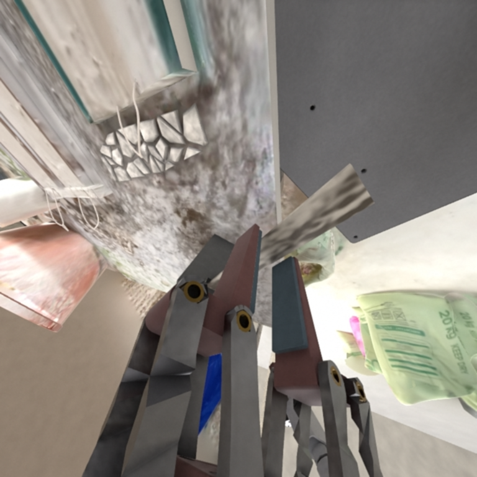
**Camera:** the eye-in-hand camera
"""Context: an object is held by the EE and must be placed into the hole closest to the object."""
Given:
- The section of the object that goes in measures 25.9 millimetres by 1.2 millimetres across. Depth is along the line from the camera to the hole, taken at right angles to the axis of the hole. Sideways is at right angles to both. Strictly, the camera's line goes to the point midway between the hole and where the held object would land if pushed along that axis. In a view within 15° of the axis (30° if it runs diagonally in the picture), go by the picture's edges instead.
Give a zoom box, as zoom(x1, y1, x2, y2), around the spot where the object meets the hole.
zoom(150, 210, 290, 350)
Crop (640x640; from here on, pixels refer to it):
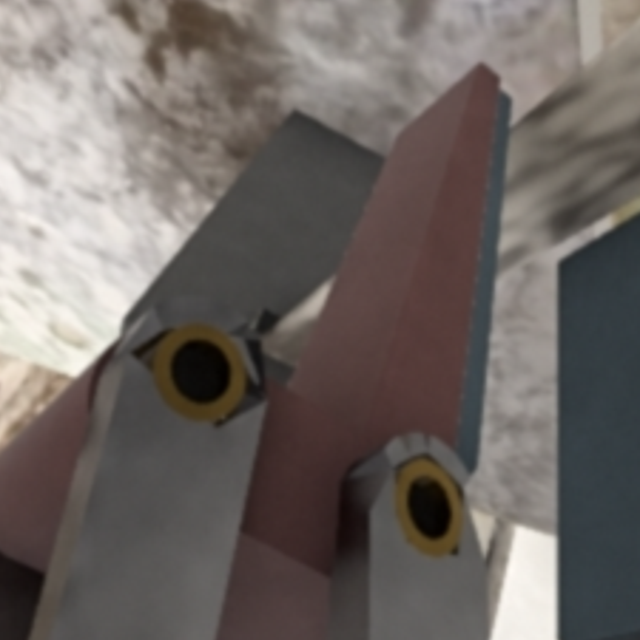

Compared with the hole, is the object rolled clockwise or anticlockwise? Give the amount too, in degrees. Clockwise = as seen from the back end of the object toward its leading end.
anticlockwise, 28°

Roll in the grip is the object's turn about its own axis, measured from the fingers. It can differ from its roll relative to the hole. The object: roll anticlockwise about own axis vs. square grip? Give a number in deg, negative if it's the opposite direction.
20

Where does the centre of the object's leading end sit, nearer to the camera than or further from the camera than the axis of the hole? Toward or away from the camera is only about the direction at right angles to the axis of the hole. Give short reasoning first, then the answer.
Leading end at (292, 364), hole at (315, 349)
Gap along the axis ≈ 2.4 mm
Pushed straight in, it lands at (289, 368)
Its miss has a component of 28.8 px nearer to the camera
Scale that way ≈ 4.23 px/mm
Offset = 28.8 / 4.23 = 6.8 mm
Answer: nearer

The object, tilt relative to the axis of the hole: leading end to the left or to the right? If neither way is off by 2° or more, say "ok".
left

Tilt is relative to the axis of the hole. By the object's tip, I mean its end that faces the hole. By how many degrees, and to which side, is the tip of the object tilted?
18° to the left

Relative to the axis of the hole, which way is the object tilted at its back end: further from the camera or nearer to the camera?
further
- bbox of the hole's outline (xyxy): [250, 307, 378, 394]
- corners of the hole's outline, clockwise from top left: (263, 307), (378, 371), (368, 394), (250, 327)
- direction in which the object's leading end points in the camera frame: [-0.63, 0.56, 0.53]
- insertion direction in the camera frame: [-0.32, 0.64, 0.69]
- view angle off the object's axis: 40°
